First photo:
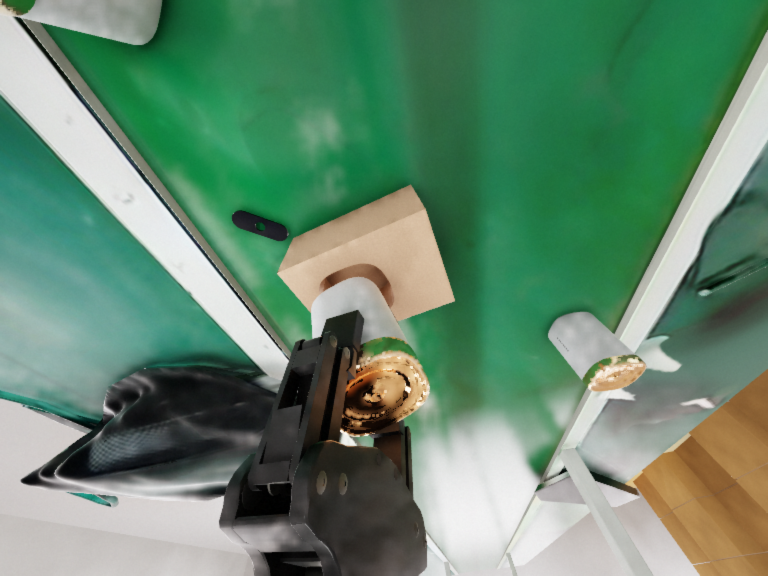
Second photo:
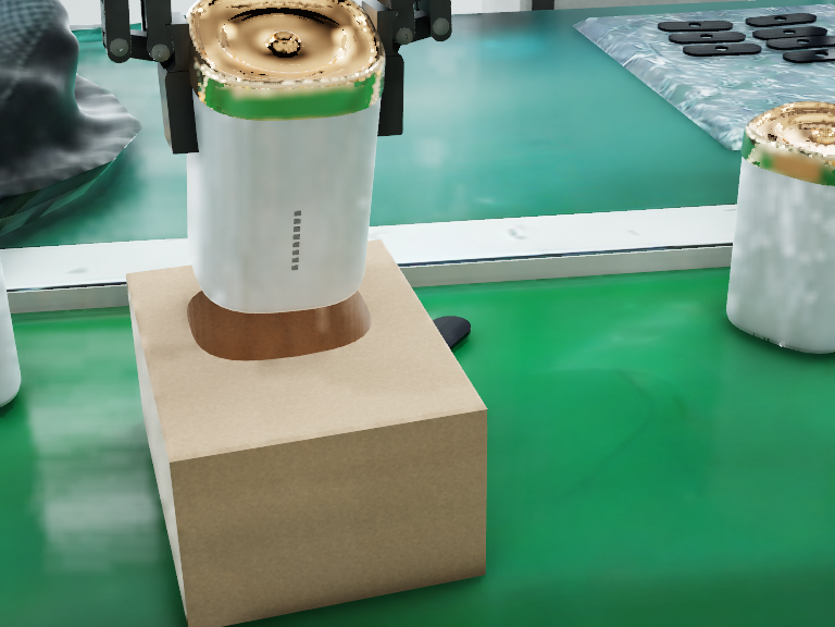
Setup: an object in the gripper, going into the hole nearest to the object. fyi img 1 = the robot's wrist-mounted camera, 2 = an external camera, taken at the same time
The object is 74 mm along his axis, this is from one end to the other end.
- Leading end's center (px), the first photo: (351, 310)
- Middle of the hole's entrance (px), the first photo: (357, 295)
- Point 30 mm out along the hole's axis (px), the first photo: (357, 324)
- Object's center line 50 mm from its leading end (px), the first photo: (366, 361)
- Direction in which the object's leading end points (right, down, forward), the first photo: [-0.27, -0.47, 0.84]
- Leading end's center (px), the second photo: (275, 260)
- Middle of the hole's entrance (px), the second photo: (278, 313)
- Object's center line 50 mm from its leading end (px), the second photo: (281, 113)
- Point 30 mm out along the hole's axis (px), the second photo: (271, 219)
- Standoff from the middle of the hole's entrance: 15.0 mm
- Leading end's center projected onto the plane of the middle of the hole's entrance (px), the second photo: (278, 305)
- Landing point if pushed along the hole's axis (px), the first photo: (351, 296)
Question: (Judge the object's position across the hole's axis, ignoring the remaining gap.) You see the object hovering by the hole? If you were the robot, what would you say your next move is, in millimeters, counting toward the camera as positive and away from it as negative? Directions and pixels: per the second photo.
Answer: +4.8 mm
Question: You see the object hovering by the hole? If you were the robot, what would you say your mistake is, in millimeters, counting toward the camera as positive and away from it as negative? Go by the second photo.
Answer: -4.8 mm
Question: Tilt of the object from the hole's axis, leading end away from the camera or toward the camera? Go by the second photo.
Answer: Away
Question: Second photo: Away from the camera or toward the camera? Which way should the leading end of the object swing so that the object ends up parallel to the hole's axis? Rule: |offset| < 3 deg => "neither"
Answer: Toward
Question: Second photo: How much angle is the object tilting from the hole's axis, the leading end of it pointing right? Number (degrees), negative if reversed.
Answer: -5
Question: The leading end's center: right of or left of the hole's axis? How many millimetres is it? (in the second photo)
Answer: Right, 0.3 mm
